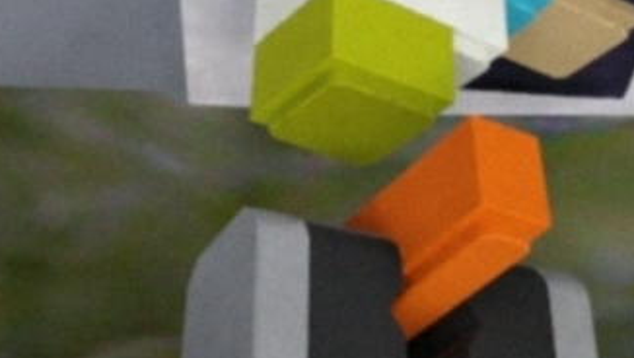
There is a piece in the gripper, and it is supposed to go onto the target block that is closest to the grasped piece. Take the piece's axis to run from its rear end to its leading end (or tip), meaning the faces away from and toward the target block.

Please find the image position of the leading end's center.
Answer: (408, 205)

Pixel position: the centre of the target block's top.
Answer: (351, 127)

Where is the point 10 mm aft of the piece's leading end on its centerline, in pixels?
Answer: (415, 297)

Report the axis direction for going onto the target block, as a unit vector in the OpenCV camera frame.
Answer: [-0.02, -0.81, 0.59]

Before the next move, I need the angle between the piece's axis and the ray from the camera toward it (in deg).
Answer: 59

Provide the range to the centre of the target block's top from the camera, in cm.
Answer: 13.7 cm

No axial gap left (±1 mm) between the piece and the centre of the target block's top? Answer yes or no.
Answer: No

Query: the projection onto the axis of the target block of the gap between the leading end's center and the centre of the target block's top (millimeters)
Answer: 10.0

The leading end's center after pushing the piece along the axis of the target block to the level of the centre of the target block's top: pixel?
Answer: (406, 118)

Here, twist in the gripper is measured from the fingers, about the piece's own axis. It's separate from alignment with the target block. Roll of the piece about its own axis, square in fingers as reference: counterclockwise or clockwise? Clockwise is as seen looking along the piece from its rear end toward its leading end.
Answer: Clockwise

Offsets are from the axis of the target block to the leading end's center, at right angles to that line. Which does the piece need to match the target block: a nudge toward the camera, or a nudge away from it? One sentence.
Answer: It needs a nudge away from the camera.

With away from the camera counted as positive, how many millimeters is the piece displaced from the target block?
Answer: -1.9 mm

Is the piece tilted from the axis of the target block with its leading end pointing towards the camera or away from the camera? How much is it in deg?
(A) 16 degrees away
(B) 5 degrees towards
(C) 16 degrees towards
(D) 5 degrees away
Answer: D

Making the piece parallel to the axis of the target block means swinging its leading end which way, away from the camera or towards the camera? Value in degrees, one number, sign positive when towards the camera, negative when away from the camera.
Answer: 5

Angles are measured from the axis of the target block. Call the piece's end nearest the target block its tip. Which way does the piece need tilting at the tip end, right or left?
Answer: Right

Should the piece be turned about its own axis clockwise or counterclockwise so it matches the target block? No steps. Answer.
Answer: Clockwise

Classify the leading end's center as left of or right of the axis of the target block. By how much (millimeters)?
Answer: 5.7 mm right
